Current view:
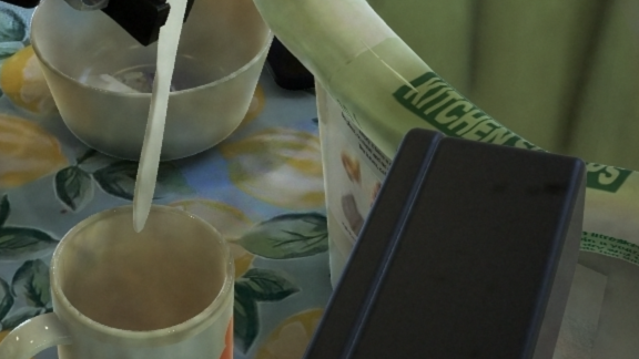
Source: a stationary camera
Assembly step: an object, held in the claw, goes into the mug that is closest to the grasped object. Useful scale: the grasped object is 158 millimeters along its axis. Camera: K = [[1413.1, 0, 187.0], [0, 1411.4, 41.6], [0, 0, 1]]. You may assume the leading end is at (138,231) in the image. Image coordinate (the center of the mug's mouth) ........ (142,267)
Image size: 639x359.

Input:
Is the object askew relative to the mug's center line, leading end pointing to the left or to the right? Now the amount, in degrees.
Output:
9° left
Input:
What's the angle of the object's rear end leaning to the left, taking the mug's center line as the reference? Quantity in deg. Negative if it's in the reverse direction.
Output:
-9
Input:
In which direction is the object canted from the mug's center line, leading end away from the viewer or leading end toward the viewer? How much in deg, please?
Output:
1° away
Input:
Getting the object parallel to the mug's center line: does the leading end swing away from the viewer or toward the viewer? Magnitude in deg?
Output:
1° toward
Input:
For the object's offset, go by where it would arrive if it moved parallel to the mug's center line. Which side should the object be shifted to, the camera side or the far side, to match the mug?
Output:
The camera side, 12.9 mm.
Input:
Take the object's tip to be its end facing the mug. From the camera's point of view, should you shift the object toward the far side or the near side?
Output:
The near side
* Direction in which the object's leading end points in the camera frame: [-0.14, 0.79, 0.59]
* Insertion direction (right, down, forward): [0.01, 0.81, 0.59]
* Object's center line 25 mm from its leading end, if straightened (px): (136,190)
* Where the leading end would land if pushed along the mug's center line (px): (138,247)
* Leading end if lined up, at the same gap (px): (141,251)
